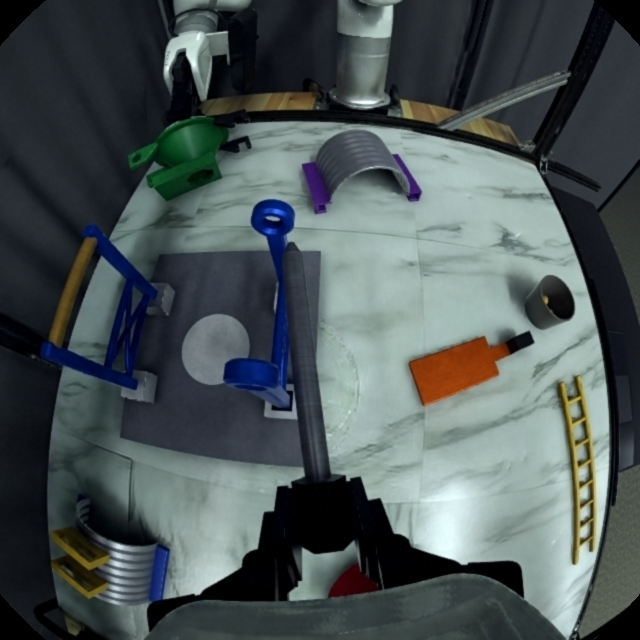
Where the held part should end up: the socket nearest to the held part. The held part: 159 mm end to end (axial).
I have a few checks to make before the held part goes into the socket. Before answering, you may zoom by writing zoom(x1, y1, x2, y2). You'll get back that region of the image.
zoom(220, 150, 360, 290)
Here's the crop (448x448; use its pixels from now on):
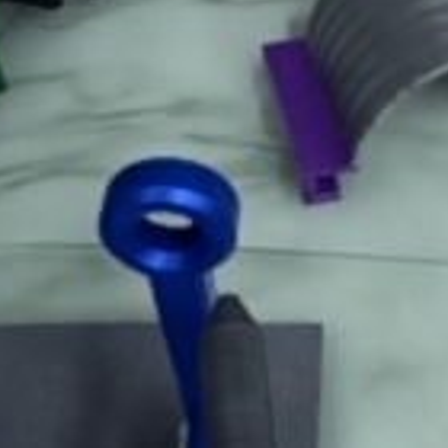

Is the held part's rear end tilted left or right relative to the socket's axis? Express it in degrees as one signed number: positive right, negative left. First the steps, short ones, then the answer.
Leading end at (227, 298)
20 mm back along its center line: (236, 393)
If it were straight, that would be at (217, 392)
The difference has a component of 19.4 px right
At about 5.88 px/mm, that's 19.4 / 5.88 = 3.3 mm
Its rear end leans asin(3.3 / 20) = 9° that way, so its leading end points left
=> 9

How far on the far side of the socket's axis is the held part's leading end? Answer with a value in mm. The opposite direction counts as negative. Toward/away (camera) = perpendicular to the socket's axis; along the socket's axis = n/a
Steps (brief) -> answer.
Leading end at (227, 298), socket at (165, 242)
Gap along the axis ≈ 18.1 mm
Pushed straight in, it lands at (236, 224)
Its miss has a component of 26.7 px toward the camera
Scale that way ≈ 3.3 px/mm
Offset = 26.7 / 3.3 = 8.1 mm
=> -8.1
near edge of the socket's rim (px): (168, 214)
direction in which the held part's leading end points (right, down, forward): [-0.13, -0.93, 0.35]
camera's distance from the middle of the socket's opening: 18.7 cm
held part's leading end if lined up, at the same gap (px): (153, 315)
